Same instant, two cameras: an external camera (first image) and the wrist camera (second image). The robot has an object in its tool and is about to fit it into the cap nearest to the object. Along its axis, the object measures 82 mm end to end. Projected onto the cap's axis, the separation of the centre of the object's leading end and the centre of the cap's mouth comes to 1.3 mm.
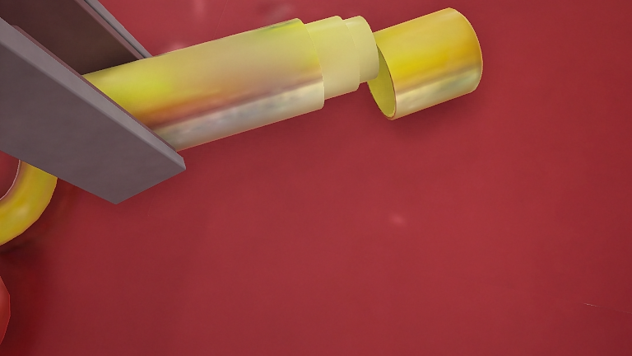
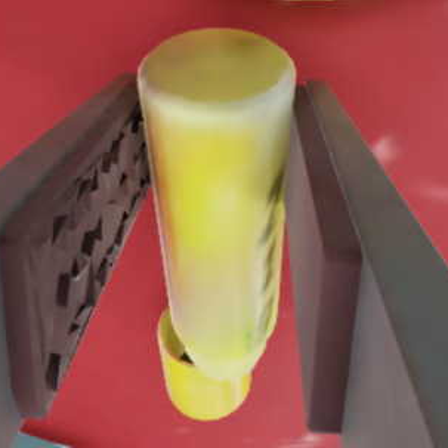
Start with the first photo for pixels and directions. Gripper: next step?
Tilt the object's back end 2 degrees toward the bottom of the picture and 2 degrees away from the viewer, pivoting on its leading end. Shift the object 8.7 mm toward the bottom of the picture and 2.0 mm away from the viewer. Then push it straight in.
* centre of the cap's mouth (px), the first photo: [378, 78]
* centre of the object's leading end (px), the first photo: [366, 48]
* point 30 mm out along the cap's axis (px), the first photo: [275, 113]
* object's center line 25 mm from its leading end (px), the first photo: [277, 72]
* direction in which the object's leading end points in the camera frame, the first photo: [0.94, -0.30, 0.18]
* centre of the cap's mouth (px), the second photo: [204, 326]
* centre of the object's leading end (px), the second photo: [225, 347]
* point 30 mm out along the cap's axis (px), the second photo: [197, 247]
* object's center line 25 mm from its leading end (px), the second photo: [223, 287]
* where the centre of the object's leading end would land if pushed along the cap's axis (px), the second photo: [225, 350]
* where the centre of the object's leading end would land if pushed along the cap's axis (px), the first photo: [370, 46]
